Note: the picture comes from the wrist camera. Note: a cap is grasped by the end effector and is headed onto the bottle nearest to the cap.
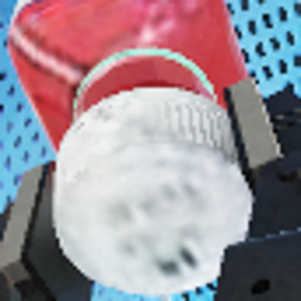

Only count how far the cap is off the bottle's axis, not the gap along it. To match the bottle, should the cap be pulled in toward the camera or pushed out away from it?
Pushed out
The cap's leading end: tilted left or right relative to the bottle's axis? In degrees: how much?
3° right
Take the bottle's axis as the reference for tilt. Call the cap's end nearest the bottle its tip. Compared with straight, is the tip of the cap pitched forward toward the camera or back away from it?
The tip is pitched forward toward the camera.
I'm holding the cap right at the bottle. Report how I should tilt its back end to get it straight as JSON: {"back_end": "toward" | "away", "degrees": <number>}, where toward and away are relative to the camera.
{"back_end": "toward", "degrees": 9}
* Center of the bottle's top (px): [152, 152]
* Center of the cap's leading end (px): [154, 171]
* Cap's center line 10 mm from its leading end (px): [157, 202]
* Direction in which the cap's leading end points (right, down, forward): [-0.09, -0.61, 0.79]
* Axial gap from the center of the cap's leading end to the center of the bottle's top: 13 mm
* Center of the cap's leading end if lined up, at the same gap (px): [157, 180]
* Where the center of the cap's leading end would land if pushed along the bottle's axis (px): [149, 143]
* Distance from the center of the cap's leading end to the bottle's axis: 2 mm
